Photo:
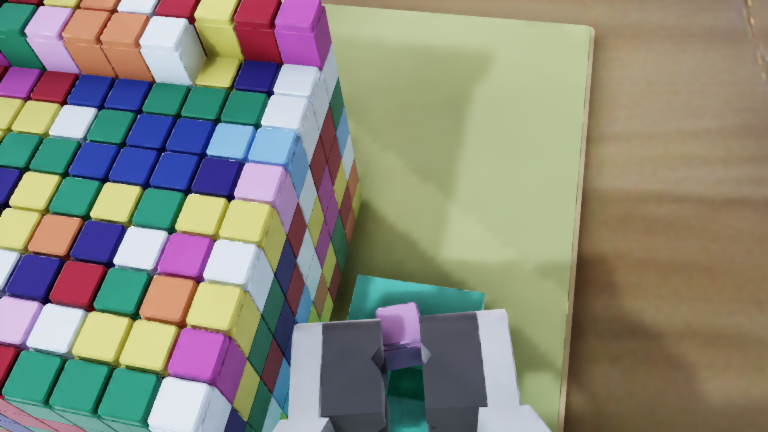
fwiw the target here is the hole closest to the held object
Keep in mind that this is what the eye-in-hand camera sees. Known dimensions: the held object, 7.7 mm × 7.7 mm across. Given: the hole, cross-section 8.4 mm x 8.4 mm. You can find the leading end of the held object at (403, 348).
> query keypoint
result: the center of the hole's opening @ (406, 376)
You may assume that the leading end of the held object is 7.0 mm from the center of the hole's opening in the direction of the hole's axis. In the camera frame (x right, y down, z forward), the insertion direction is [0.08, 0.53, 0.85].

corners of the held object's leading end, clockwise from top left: (379, 333), (419, 326), (427, 364), (386, 371)
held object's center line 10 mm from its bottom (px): (399, 326)
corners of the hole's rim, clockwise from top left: (389, 352), (432, 359), (424, 401), (381, 393)
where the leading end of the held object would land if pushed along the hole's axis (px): (405, 361)
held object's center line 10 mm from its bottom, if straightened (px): (399, 327)

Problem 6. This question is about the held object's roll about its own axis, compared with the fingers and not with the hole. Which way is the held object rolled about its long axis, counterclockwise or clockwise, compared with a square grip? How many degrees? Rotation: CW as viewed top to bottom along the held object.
7.2° counterclockwise

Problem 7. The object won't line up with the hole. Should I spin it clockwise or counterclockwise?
Spin it 20.7° clockwise.

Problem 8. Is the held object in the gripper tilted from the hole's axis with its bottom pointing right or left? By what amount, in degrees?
0.2° left

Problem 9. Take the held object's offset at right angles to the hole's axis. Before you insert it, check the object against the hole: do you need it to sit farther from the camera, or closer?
Closer

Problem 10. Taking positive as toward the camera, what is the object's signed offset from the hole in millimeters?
-3 mm
